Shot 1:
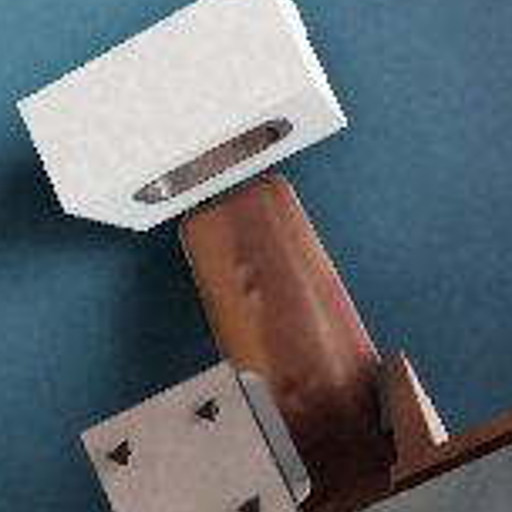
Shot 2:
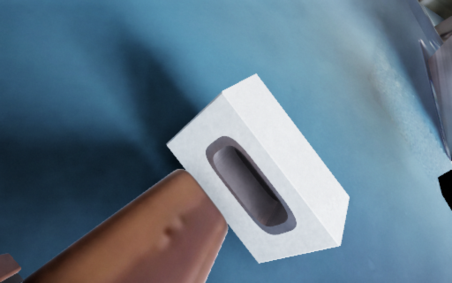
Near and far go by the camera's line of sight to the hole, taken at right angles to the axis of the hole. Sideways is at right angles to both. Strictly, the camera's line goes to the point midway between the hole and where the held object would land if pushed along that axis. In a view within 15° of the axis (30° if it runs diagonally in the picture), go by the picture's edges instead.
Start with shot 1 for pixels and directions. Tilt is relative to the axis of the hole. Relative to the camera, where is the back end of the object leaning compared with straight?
Toward the camera

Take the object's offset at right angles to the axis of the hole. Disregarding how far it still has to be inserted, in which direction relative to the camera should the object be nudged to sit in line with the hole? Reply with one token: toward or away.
toward

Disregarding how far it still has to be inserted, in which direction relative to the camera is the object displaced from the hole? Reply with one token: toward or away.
away

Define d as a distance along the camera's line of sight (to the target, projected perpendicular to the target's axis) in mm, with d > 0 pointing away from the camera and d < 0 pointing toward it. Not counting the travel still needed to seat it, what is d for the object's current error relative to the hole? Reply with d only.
25

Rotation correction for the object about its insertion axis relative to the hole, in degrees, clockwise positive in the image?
-2

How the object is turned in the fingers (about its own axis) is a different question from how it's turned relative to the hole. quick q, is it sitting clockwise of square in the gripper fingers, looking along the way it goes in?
yes

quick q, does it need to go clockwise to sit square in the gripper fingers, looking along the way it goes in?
no

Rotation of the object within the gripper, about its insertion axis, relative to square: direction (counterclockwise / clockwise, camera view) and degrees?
clockwise, 2°

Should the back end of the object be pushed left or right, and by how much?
Right, 2°

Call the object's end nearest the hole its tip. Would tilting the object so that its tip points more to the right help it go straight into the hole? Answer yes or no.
no
